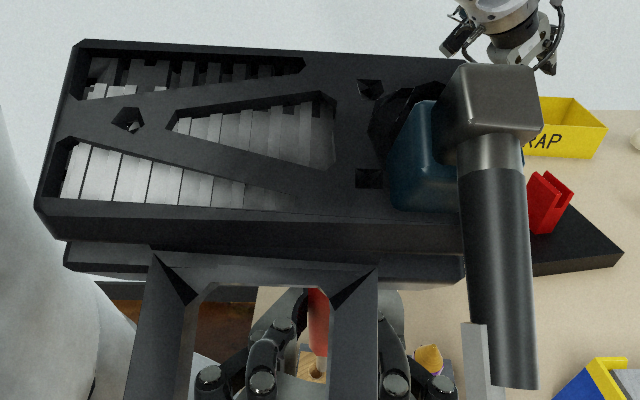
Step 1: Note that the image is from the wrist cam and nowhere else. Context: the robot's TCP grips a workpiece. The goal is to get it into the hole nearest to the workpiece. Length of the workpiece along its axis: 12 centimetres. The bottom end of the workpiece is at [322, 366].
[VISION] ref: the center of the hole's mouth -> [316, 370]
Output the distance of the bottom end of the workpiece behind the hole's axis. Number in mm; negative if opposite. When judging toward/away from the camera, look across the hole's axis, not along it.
-8
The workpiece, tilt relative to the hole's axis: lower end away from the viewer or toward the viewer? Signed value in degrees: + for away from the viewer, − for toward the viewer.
5
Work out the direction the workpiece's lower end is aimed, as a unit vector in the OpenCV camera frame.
[-0.01, 0.72, 0.70]
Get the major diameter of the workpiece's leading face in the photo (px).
12 px
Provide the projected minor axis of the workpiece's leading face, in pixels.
12 px
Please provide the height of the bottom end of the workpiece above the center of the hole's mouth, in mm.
25 mm
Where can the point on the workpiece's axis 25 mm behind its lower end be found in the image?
[322, 352]
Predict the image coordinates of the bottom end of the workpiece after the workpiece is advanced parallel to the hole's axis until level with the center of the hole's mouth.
[321, 381]
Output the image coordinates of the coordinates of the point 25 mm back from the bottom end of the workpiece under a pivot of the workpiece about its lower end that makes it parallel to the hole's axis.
[322, 349]
